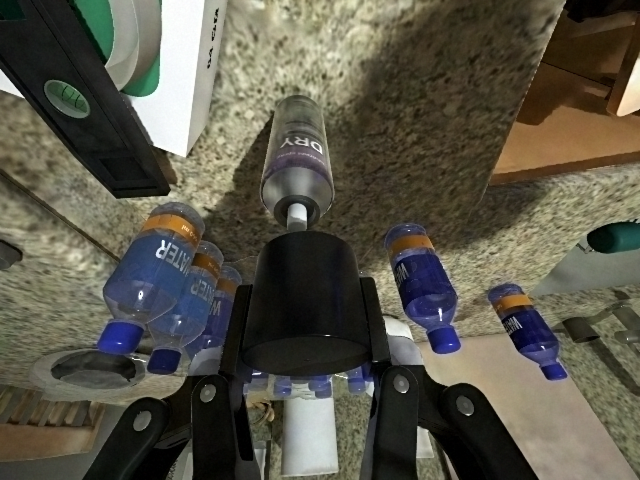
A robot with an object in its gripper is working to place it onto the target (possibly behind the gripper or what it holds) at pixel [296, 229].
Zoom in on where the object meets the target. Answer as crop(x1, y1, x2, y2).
crop(240, 160, 400, 320)
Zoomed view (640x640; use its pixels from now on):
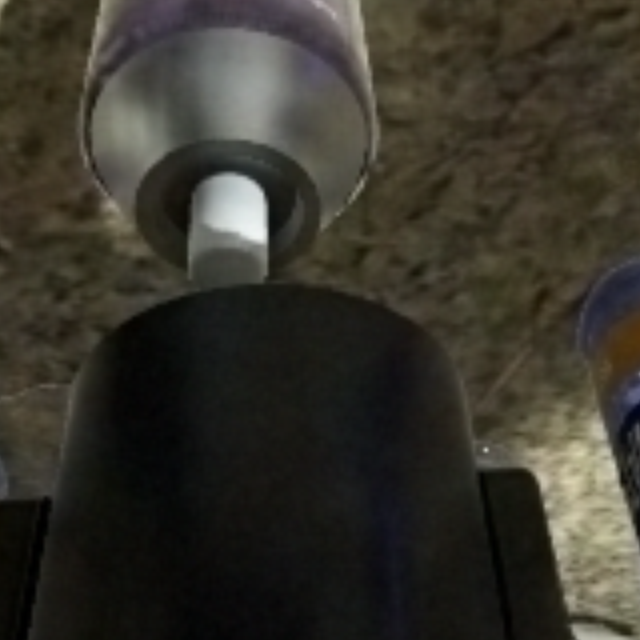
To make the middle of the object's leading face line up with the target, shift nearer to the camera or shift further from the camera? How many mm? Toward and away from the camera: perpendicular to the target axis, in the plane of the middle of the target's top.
1.0 mm further
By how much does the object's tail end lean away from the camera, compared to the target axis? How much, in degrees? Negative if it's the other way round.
0
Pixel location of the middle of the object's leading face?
(270, 419)
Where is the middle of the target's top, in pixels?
(227, 276)
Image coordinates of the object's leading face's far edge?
(267, 520)
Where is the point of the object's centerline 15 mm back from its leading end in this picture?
(270, 519)
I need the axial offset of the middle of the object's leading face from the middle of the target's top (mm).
27.4
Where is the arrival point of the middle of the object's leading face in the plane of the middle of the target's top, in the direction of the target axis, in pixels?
(267, 271)
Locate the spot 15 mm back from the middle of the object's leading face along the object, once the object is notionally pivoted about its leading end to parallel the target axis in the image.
(272, 519)
